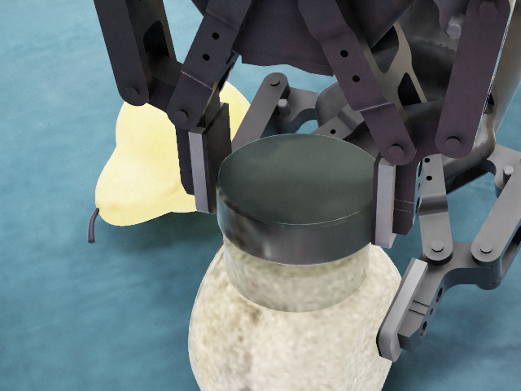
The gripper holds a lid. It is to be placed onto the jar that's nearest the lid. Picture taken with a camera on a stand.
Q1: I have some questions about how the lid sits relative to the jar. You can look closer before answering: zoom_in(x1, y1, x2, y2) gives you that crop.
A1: zoom_in(170, 110, 440, 380)
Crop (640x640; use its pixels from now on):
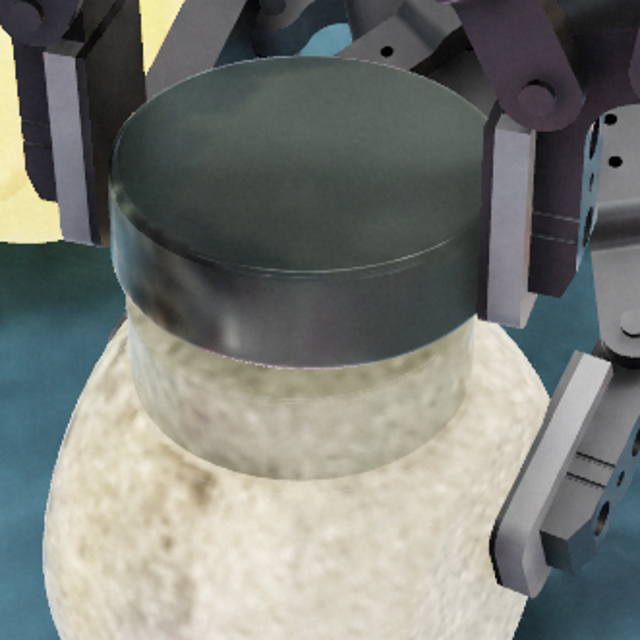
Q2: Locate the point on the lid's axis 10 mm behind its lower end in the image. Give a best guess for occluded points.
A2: x=307, y=198
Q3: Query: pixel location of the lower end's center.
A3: x=307, y=251
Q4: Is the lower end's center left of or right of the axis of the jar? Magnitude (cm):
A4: 0.1 cm right
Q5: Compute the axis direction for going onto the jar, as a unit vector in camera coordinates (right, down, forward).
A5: [0.03, 0.77, 0.63]
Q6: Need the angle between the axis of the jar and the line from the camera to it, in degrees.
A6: 49
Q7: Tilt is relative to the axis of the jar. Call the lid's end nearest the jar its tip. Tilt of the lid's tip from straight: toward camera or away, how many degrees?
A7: Toward, 5°
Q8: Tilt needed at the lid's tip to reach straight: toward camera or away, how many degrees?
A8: Away, 5°
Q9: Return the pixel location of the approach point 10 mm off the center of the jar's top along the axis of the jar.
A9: x=300, y=231
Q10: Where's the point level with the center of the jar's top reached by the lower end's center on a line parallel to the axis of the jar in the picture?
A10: x=307, y=275
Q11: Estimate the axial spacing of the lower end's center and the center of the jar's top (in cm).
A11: 0.5
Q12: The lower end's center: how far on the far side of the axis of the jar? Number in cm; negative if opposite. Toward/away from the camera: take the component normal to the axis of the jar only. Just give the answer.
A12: 0.1
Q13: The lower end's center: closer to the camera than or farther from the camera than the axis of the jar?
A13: Farther
